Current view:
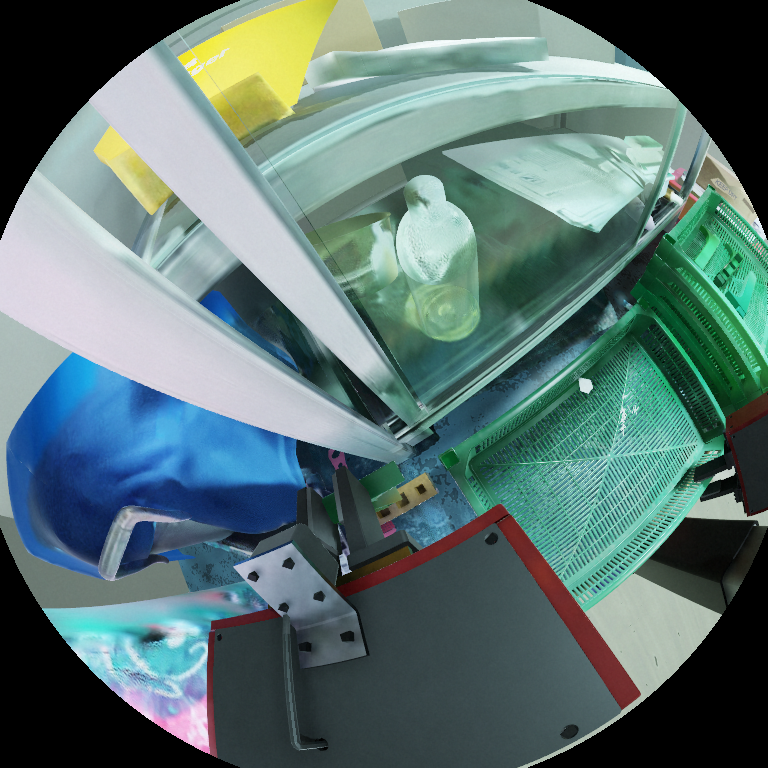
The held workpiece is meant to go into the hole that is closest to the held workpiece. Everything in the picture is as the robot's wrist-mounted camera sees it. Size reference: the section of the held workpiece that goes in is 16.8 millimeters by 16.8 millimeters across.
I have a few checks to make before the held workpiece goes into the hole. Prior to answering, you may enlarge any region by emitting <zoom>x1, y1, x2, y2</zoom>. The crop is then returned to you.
<zoom>340, 430, 440, 530</zoom>
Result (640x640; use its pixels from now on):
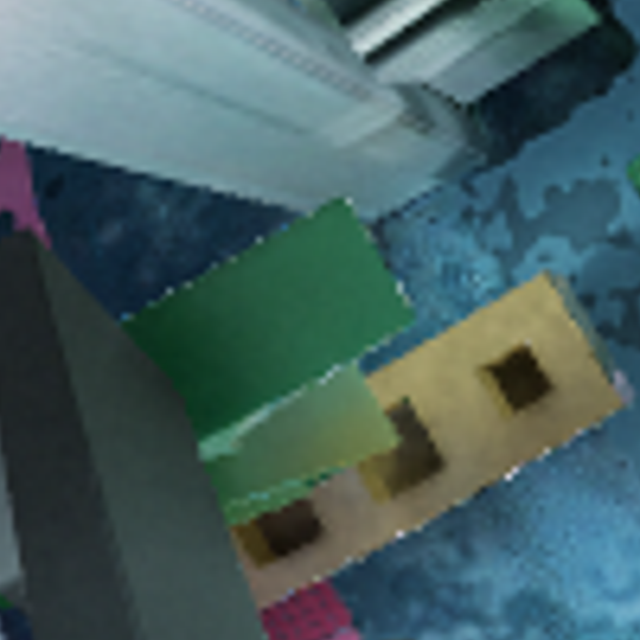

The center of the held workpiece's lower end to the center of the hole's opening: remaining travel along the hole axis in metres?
Hard to tell from nearly end-on: probably 0.018 to 0.058 m. A look from the side would help.

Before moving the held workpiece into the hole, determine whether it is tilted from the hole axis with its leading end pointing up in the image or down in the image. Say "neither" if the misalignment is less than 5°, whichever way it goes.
neither

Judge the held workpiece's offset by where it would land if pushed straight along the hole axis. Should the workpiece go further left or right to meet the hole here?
right

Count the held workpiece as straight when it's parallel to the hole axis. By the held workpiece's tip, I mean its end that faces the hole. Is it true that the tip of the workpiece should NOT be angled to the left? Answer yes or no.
yes
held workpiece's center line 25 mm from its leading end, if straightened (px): (307, 426)
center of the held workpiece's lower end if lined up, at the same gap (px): (365, 459)
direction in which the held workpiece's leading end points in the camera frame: [0.20, 0.34, 0.92]

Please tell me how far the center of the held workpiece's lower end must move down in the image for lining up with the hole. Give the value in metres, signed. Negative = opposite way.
0.008

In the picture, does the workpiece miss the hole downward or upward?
It misses upward in the picture.
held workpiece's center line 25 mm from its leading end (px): (318, 424)
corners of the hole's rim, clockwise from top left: (336, 436), (407, 395), (448, 466), (376, 506)
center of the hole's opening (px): (392, 451)
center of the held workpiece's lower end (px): (341, 419)
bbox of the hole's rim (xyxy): [336, 395, 448, 506]
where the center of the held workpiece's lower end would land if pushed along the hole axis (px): (368, 414)
